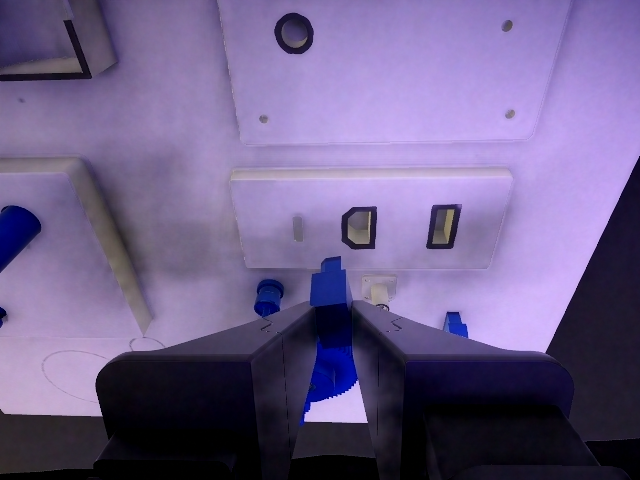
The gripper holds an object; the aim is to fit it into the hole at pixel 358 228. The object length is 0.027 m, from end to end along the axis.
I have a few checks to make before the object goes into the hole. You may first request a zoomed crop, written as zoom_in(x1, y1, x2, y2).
zoom_in(230, 170, 440, 380)
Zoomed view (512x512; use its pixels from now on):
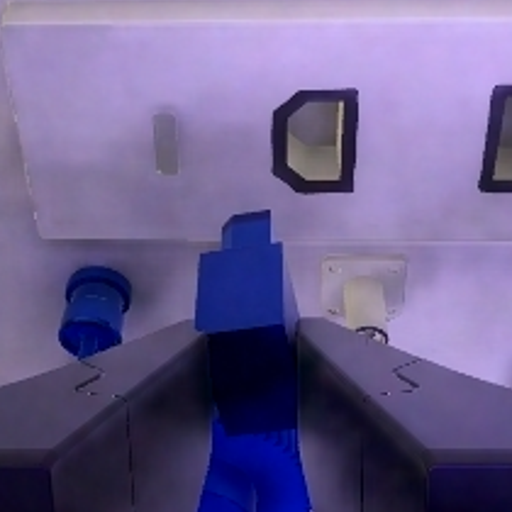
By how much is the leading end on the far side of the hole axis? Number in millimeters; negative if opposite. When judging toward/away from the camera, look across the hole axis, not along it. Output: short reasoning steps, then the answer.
Leading end at (255, 253), hole at (314, 143)
Gap along the axis ≈ 33.0 mm
Pushed straight in, it lands at (258, 130)
Its miss has a component of 13.9 px towards the camera
Scale that way ≈ 4.42 px/mm
Offset = 13.9 / 4.42 = 3.1 mm
So: -3.1
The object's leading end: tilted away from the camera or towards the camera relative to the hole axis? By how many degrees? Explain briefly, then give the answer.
If it were straight, the object would be seen about 43° from end-on
It's seen about 41° from end-on
Its tail end leans 43 - 41 = 2° towards the camera, so its leading end points away from the camera
So: away, 2°
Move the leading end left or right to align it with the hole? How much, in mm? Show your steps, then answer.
Leading end at (255, 253), hole at (314, 143)
Gap along the axis ≈ 33.0 mm
Pushed straight in, it lands at (258, 130)
Its miss has a component of 55.8 px left
Scale that way ≈ 5.48 px/mm
Offset = 55.8 / 5.48 = 10.2 mm
So: right, 10.2 mm
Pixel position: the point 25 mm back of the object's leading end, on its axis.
(253, 374)
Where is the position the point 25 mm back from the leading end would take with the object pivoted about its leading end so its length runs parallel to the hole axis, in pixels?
(251, 377)
